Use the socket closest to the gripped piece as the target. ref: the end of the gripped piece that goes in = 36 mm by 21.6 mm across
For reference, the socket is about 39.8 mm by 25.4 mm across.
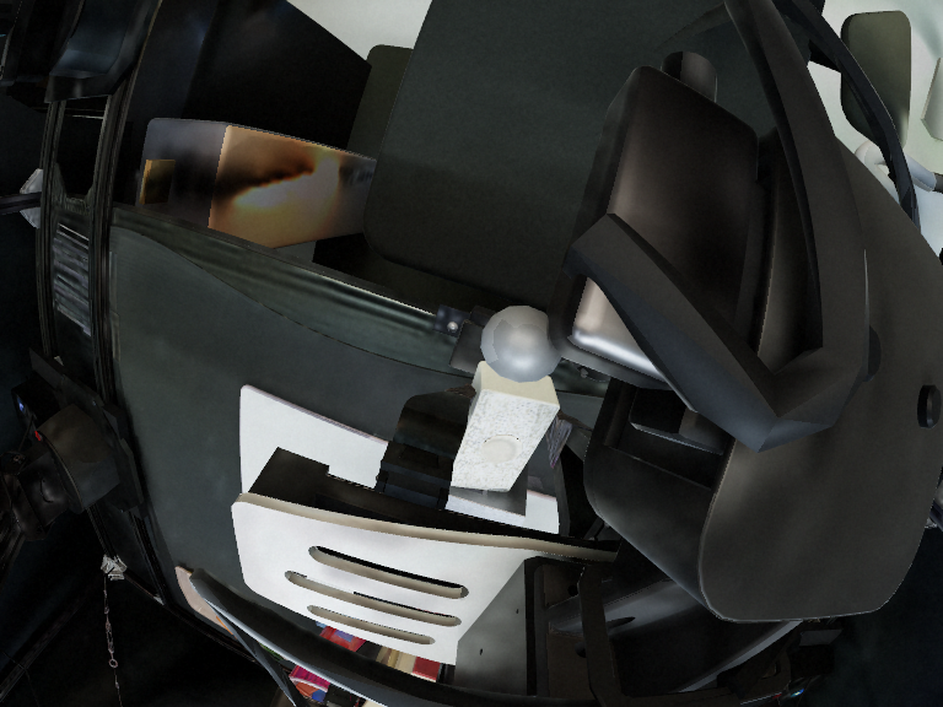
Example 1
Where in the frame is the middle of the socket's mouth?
[455, 471]

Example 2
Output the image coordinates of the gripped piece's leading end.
[476, 474]

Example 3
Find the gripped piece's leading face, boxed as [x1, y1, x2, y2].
[446, 455, 507, 493]

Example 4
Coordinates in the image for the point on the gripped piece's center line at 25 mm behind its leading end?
[489, 445]

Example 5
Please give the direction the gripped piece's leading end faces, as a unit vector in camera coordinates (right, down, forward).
[-0.26, 0.80, 0.55]

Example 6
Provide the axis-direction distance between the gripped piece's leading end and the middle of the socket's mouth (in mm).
4.0

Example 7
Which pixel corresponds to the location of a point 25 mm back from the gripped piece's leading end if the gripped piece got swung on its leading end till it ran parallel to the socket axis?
[489, 439]

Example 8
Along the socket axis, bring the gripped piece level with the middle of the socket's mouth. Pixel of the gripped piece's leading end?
[474, 479]

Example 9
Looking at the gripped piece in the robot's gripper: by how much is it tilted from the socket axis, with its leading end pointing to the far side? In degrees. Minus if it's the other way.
11.9

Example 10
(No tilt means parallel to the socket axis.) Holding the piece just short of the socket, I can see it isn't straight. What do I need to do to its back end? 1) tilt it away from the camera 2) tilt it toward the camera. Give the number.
1

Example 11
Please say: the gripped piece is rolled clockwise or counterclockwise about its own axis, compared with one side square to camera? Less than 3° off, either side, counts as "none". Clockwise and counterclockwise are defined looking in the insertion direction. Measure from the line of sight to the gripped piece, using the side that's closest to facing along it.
Counterclockwise

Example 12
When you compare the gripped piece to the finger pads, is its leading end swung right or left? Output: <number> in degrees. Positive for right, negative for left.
1.8

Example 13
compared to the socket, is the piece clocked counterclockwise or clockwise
counterclockwise

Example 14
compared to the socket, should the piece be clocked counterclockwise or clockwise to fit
clockwise

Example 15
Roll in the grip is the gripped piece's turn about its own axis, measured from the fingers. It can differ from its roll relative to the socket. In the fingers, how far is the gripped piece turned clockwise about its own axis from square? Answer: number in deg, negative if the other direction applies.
-8.8
